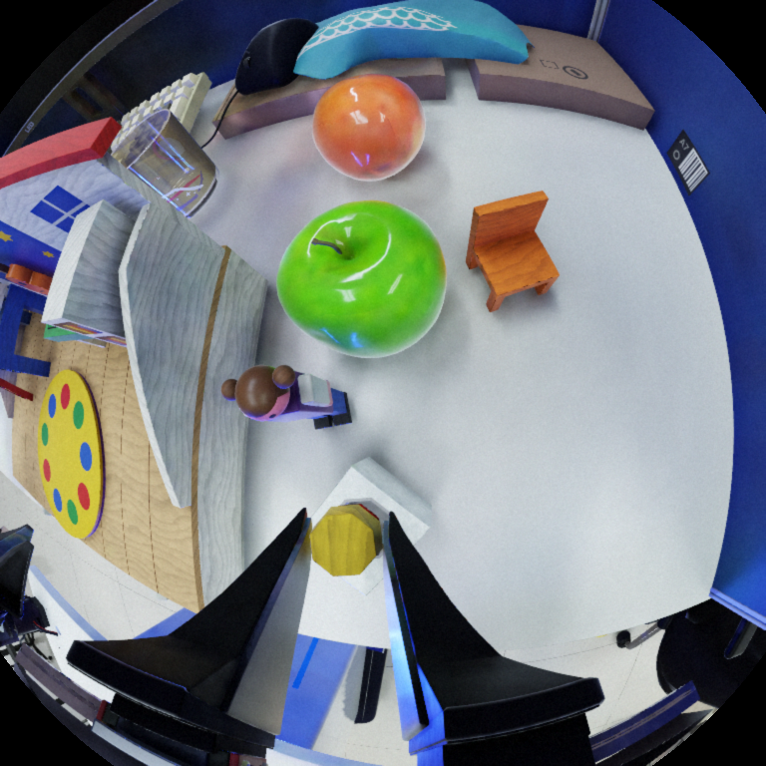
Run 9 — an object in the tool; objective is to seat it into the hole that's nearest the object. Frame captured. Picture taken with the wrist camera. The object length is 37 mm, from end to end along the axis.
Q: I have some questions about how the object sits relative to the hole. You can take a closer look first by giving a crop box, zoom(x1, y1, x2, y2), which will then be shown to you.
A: zoom(240, 400, 440, 600)
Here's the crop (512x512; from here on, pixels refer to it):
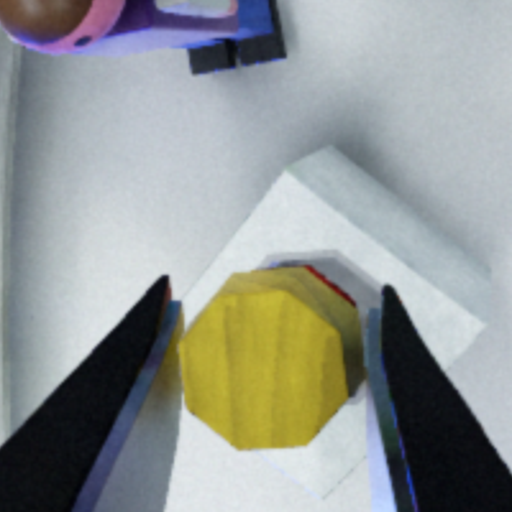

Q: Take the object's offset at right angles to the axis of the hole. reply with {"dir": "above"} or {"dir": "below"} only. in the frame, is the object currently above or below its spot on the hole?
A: {"dir": "above"}

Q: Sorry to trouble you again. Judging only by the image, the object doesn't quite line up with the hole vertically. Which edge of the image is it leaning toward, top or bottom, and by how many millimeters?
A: Top, 6.4 mm

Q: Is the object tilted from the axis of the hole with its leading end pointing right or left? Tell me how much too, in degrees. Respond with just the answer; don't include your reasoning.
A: left, 9°

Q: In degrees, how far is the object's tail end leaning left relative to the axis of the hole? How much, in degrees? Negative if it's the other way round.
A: -9

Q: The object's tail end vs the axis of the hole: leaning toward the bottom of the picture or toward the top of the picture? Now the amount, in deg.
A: up, 12°
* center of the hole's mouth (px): [313, 330]
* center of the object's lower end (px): [289, 333]
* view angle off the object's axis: 8°
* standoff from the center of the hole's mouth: 20.6 mm
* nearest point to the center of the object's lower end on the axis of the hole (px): [284, 370]
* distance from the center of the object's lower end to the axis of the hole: 6.5 mm
